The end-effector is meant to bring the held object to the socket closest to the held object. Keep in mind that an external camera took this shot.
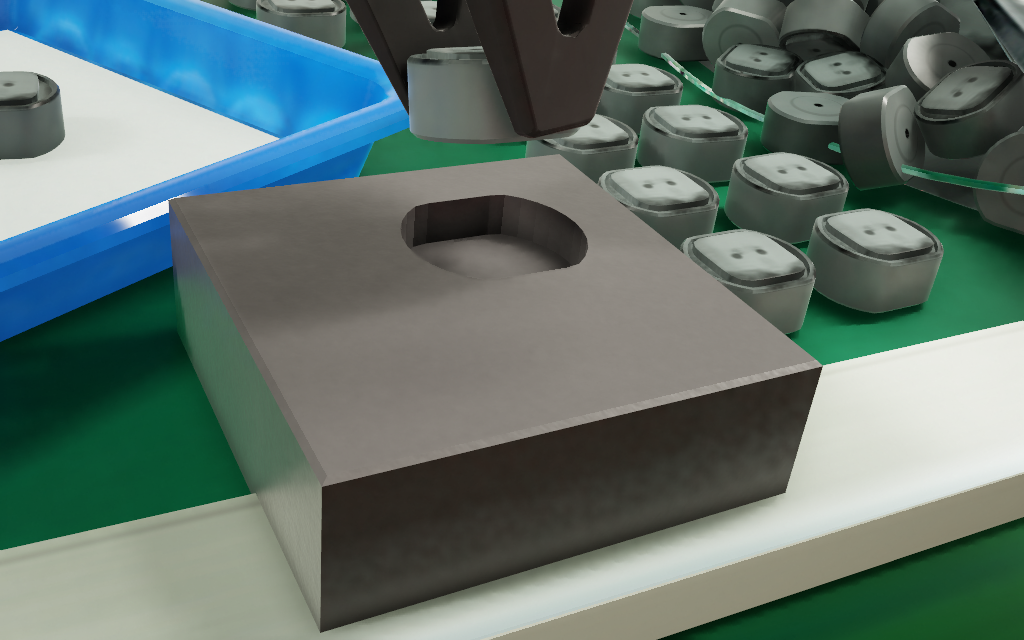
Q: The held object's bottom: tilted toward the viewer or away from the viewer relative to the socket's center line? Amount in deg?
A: toward, 15 degrees
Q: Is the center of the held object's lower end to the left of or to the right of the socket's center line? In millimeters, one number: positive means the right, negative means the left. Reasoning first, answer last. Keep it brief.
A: Bottom at (495, 135), socket at (494, 234)
Gap along the axis ≈ 18.8 mm
Pushed straight in, it lands at (485, 236)
Its miss has a component of 8.7 px to the left
Scale that way ≈ 5.75 px/mm
Offset = 8.7 / 5.75 = 1.5 mm
Answer: -1.5
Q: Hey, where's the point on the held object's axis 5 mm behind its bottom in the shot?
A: (494, 104)
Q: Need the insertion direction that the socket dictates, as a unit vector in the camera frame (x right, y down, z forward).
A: [-0.10, 0.85, 0.52]
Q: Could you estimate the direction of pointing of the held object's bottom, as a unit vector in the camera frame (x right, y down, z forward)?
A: [0.01, 0.96, 0.29]
